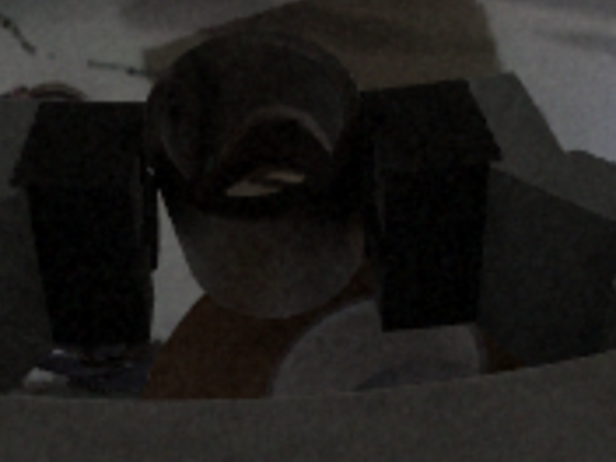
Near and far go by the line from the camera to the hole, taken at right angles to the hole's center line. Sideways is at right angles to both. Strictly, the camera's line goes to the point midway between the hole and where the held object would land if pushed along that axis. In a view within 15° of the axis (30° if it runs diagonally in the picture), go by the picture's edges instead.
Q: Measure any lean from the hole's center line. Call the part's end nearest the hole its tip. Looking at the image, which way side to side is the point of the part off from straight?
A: Left
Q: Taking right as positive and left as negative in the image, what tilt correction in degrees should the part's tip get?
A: 9°
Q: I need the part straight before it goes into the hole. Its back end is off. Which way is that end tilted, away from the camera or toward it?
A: Toward the camera.
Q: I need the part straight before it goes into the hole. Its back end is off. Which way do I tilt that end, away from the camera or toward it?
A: Away from the camera.
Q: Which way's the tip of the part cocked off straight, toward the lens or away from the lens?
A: Away
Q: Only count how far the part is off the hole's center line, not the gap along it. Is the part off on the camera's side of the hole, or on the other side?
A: the other side
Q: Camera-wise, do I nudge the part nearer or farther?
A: nearer
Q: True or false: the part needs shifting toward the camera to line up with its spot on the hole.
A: True
